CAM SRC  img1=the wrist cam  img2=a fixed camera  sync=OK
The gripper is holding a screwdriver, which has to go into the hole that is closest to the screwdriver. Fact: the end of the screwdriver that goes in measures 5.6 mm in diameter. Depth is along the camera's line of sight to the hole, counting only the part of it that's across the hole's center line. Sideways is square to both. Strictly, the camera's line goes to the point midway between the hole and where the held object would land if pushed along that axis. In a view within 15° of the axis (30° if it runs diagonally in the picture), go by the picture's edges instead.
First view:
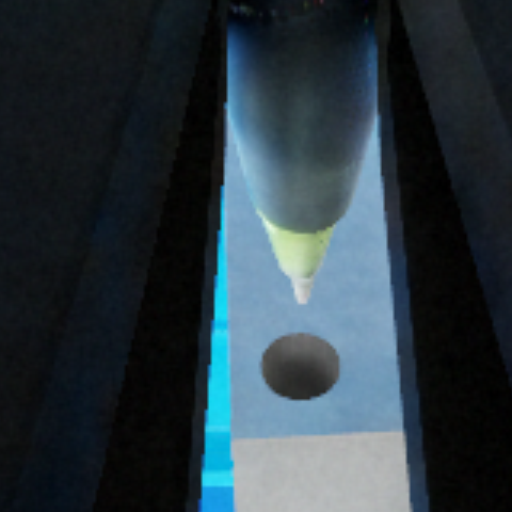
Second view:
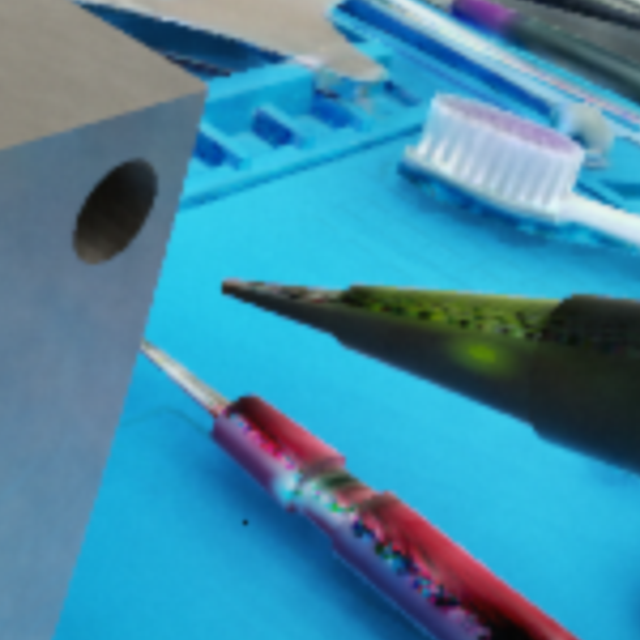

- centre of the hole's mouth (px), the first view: (300, 365)
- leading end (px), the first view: (302, 298)
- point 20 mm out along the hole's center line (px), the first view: (298, 239)
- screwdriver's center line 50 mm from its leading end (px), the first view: (299, 51)
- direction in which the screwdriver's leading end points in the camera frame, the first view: [0.03, 0.58, 0.81]
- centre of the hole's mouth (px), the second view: (115, 212)
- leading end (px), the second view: (225, 286)
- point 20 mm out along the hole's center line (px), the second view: (313, 352)
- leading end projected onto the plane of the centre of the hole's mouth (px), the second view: (114, 208)
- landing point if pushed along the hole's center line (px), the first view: (303, 368)
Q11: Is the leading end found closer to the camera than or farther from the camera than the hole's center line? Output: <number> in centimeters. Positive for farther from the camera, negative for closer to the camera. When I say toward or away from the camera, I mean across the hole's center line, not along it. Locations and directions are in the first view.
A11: -0.04
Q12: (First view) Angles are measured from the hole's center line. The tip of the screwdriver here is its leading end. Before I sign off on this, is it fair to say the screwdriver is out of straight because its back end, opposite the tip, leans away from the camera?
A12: No
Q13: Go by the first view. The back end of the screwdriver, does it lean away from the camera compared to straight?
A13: No
